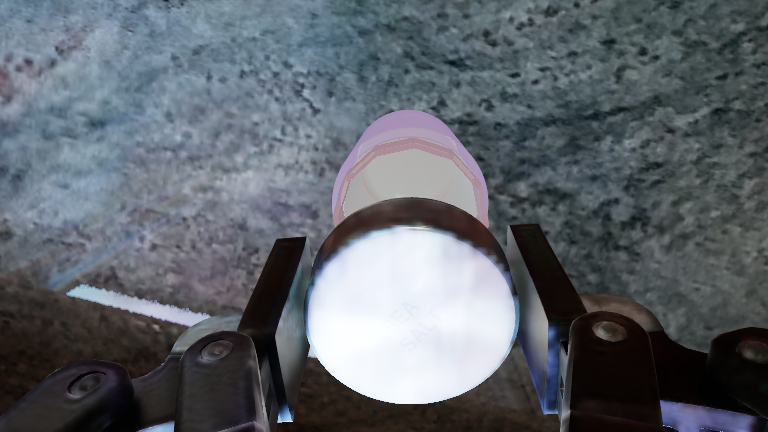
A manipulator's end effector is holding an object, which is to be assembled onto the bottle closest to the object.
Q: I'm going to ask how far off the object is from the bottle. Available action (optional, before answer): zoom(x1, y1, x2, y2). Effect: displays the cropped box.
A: zoom(260, 82, 610, 432)
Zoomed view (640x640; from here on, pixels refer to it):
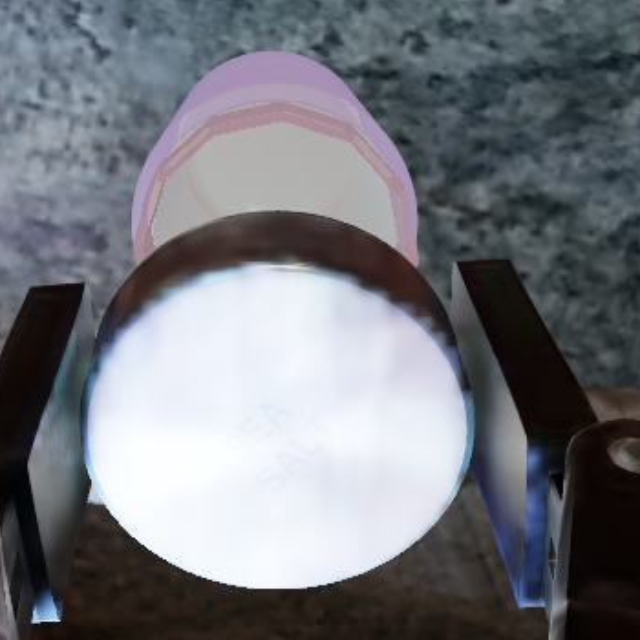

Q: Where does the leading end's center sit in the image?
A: [274, 374]

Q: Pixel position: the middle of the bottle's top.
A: [275, 254]

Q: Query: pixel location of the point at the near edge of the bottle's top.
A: [270, 112]

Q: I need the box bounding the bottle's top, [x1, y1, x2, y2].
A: [135, 113, 417, 384]

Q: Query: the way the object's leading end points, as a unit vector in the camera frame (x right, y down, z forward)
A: [0.03, -0.42, 0.91]

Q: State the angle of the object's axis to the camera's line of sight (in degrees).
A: 32 degrees

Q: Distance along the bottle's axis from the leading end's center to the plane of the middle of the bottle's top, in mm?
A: 15.0 mm

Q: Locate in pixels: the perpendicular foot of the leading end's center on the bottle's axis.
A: [276, 286]

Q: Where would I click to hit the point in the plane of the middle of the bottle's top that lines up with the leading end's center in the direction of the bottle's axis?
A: [273, 334]

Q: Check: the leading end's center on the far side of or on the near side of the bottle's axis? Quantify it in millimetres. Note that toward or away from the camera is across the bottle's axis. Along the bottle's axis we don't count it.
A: Far side, 11.4 mm

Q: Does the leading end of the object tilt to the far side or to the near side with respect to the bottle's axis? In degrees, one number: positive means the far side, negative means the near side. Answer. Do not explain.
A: -10

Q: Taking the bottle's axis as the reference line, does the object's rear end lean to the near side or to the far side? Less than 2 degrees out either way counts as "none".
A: Far side

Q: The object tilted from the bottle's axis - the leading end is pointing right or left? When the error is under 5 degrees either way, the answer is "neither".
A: neither

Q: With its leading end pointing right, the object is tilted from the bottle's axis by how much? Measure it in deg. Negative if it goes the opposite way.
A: 0

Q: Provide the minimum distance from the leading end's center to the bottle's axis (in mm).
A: 11.4 mm
